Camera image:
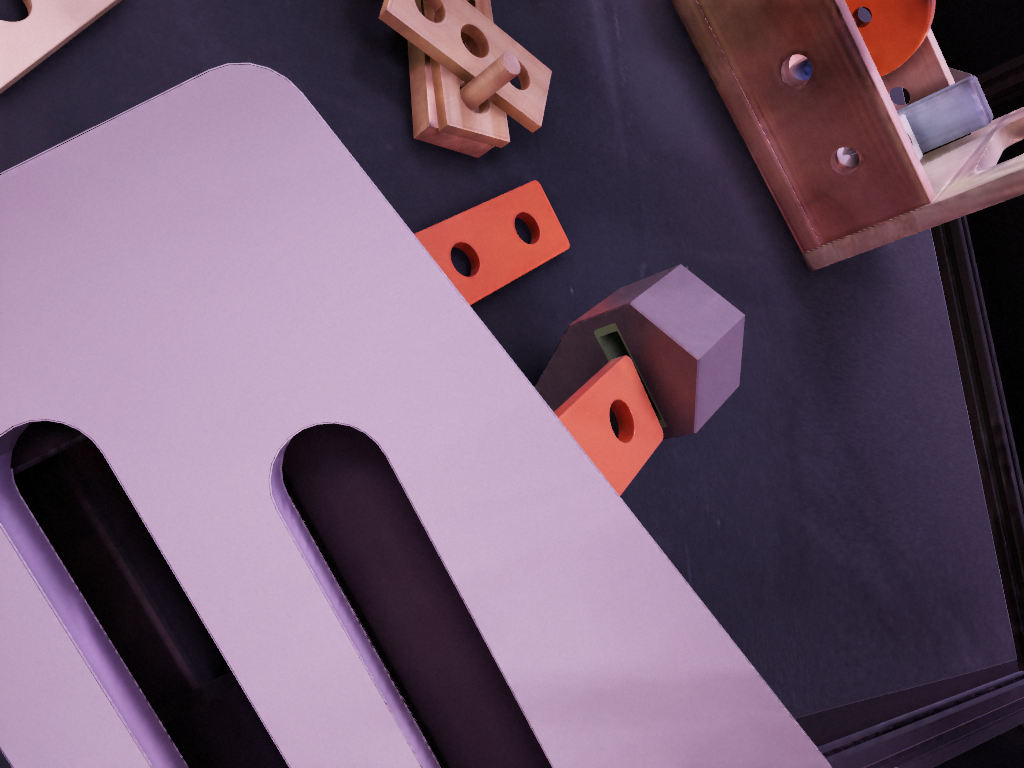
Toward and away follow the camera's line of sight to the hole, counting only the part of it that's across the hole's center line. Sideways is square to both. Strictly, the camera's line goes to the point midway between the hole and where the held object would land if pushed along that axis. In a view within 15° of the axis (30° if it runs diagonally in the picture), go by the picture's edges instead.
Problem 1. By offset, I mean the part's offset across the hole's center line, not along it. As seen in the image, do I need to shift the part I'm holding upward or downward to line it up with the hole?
upward

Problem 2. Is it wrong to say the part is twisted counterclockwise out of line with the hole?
Yes

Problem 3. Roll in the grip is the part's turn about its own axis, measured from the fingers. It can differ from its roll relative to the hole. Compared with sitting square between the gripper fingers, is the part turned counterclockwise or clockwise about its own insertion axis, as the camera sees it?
Clockwise

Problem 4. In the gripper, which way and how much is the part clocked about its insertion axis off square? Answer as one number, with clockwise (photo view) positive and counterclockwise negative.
2°

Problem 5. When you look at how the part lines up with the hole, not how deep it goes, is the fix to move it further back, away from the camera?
Yes

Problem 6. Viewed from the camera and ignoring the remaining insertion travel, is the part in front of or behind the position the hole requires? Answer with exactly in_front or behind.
in_front

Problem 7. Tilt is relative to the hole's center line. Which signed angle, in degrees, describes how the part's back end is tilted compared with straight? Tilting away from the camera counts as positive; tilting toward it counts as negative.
-8°

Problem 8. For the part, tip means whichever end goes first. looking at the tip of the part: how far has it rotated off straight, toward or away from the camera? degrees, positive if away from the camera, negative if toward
+8°

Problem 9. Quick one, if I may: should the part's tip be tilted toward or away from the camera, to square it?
Toward
